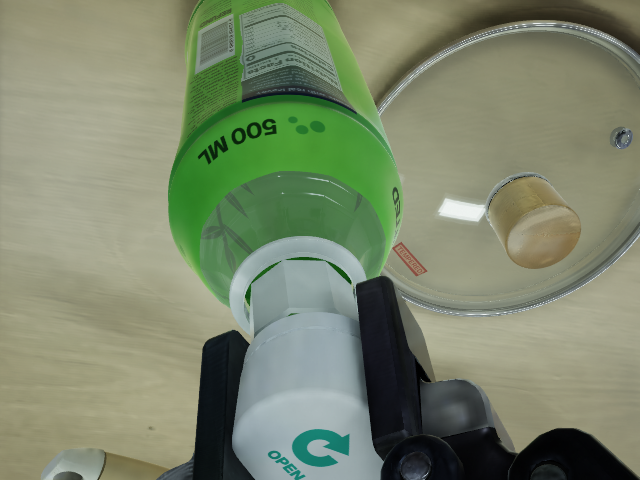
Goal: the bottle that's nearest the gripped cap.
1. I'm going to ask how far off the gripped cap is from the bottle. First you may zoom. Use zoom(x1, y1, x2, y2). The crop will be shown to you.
zoom(190, 240, 430, 480)
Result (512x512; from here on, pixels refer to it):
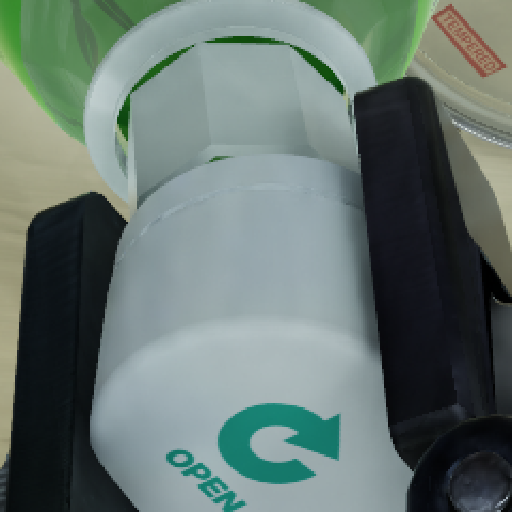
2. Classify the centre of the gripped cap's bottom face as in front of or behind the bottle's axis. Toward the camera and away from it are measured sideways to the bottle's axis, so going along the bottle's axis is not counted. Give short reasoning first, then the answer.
Leading end at (273,274), bottle at (250,235)
Gap along the axis ≈ 9.0 mm
Pushed straight on, it lands at (263,210)
Its miss has a component of 22.7 px toward the viewer
Scale that way ≈ 7.52 px/mm
Offset = 22.7 / 7.52 = 3.0 mm
Answer: In front
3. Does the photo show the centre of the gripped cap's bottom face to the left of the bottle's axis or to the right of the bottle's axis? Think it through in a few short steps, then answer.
Leading end at (273,274), bottle at (250,235)
Gap along the axis ≈ 9.0 mm
Pushed straight on, it lands at (263,210)
Its miss has a component of 16.1 px to the right
Scale that way ≈ 10.08 px/mm
Offset = 16.1 / 10.08 = 1.6 mm
Answer: Right
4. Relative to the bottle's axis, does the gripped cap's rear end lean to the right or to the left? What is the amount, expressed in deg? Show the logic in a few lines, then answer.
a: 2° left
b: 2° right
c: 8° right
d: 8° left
Leading end at (273,274)
20 mm back along its center line: (265,443)
If it were straight, that would be at (299,443)
The difference has a component of 33.2 px to the left
At about 12.06 px/mm, that's 33.2 / 12.06 = 2.8 mm
Its rear end leans asin(2.8 / 20) = 8° that way, so its leading end points to the right
Answer: d
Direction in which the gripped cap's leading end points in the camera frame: [0.03, -0.55, 0.83]
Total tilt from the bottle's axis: 8°
